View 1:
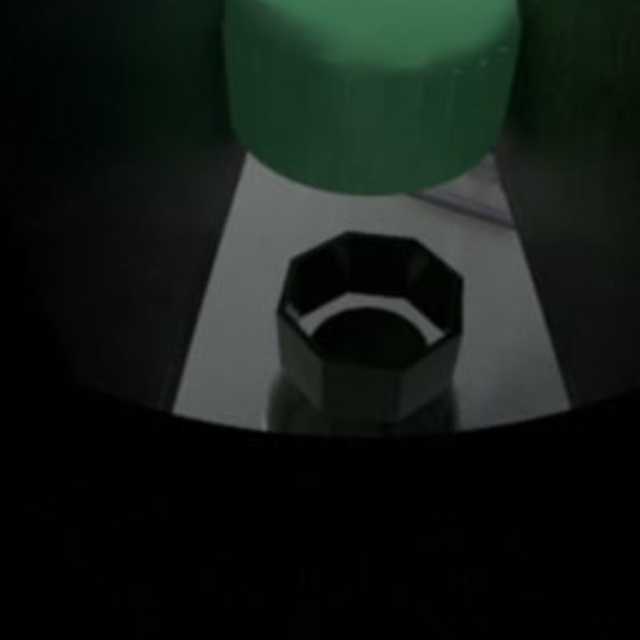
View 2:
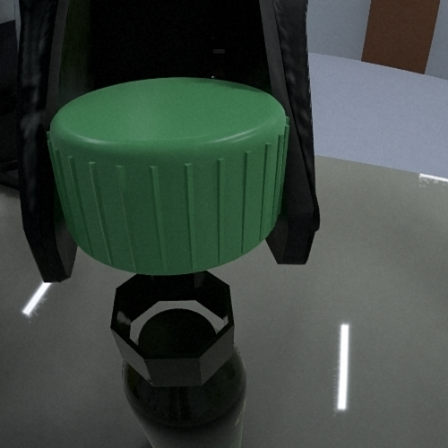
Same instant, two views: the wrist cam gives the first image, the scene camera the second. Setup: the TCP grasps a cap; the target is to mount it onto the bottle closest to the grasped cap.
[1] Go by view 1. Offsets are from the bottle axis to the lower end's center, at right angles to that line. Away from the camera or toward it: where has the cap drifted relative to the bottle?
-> Away from it
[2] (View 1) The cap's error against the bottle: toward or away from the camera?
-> Away
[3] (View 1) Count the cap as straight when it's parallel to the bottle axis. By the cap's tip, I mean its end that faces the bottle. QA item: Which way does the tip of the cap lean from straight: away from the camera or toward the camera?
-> The tip leans 4° away from the camera.
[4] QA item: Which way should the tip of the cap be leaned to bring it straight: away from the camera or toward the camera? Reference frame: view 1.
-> The tip should be leaned 4° toward the camera.
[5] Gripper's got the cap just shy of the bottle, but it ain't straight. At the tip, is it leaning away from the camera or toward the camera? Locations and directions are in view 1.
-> Away
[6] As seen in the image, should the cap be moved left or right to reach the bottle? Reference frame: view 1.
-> Right
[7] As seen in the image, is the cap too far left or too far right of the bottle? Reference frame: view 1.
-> Too far left
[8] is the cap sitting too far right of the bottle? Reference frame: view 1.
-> no
